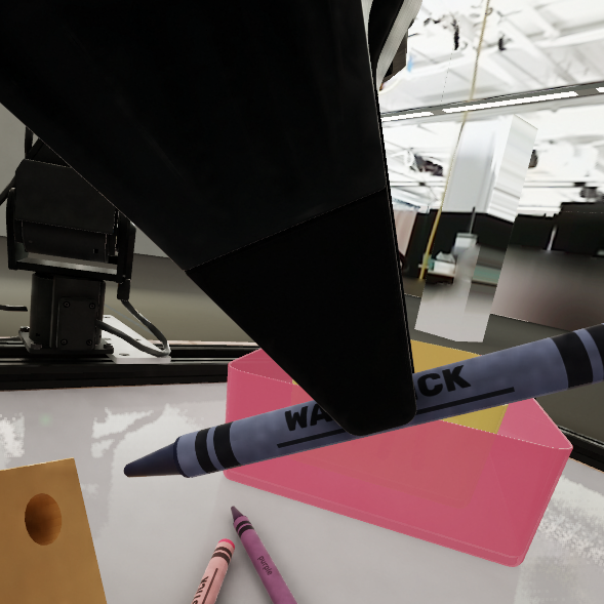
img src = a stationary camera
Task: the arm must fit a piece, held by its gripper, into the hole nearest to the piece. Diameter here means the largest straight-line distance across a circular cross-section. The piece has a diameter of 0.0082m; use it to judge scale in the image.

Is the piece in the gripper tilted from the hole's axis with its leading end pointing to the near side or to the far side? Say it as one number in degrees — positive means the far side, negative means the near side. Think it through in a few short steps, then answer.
If it were straight, the piece would be seen about 59° from end-on
It's seen about 52° from end-on
Its rear end leans 59 - 52 = 7° to the near side, so its leading end points to the far side
Answer: 7
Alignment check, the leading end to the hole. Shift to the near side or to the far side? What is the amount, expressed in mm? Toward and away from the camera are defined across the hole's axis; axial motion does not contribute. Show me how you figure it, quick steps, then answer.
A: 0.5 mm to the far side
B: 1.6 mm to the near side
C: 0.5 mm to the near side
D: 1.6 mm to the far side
Leading end at [126, 471], hole at [44, 518]
Gap along the axis ≈ 19.0 mm
Pushed straight in, it lands at [45, 496]
Its miss has a component of 5.6 px to the far side
Scale that way ≈ 3.59 px/mm
Offset = 5.6 / 3.59 = 1.6 mm
Answer: B
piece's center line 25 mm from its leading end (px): [238, 443]
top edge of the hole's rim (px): [38, 493]
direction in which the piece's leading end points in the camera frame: [-0.92, 0.28, 0.29]
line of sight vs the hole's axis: 50°
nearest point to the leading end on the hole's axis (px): [127, 493]
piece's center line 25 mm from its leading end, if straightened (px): [242, 434]
